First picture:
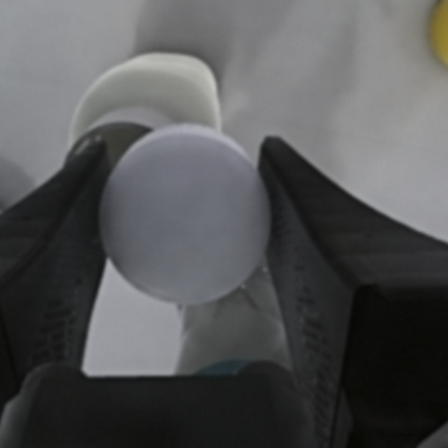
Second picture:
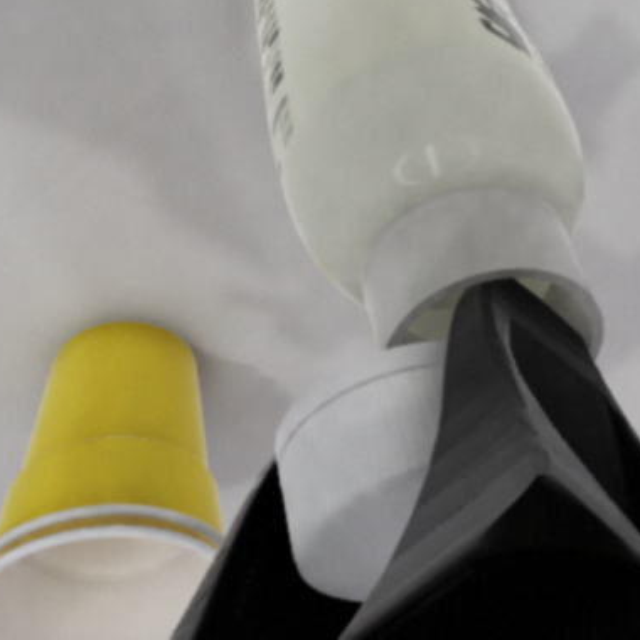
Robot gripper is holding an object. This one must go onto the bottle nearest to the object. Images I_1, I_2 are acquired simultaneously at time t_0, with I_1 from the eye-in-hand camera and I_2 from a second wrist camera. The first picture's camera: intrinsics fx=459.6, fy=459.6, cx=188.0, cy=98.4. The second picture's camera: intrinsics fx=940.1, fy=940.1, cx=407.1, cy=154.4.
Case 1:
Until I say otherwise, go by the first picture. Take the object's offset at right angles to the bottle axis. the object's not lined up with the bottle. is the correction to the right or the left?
to the left
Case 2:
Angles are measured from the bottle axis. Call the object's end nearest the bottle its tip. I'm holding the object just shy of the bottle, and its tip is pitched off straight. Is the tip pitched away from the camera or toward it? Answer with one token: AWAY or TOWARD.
AWAY
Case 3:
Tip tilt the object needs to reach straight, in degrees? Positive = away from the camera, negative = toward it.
-6°
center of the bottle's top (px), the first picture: (124, 183)
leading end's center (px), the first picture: (186, 199)
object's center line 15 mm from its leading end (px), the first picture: (185, 217)
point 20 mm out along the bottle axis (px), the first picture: (107, 214)
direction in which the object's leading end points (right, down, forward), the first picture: [0.01, -0.05, 1.00]
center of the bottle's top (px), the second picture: (494, 353)
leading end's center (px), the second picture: (406, 425)
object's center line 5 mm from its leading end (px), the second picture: (414, 455)
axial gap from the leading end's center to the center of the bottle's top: 2.9 mm
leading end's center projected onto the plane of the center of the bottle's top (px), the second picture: (403, 410)
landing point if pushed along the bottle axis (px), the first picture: (186, 195)
